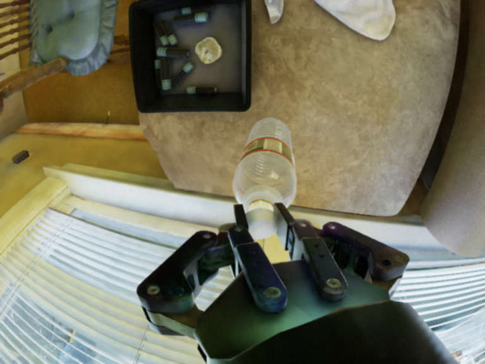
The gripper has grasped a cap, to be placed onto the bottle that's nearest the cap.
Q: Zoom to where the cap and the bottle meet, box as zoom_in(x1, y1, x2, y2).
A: zoom_in(210, 170, 310, 270)
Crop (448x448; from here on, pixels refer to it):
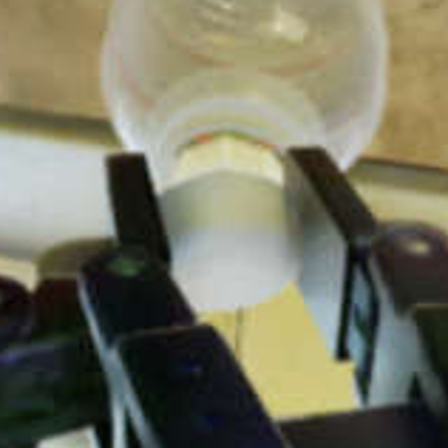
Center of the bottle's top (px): (226,210)
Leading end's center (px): (217,222)
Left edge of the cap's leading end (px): (136,227)
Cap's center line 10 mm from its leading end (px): (225,269)
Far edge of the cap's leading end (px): (207,267)
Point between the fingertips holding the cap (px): (212,201)
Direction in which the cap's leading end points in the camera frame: [-0.09, -0.69, 0.72]
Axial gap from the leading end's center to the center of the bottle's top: 7.3 mm
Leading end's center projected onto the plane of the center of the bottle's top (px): (221,195)
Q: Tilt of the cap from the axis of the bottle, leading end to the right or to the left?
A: Left
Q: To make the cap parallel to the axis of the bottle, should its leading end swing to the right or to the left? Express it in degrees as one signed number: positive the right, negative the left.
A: 14
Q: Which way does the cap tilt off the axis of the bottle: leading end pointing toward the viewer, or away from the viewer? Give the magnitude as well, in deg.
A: Toward, 11°
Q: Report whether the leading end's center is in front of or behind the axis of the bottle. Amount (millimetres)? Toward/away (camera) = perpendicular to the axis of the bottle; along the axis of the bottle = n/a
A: In front, 3.3 mm
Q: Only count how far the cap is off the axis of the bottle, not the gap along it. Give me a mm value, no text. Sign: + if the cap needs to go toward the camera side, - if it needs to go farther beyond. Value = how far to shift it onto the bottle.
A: -3.3
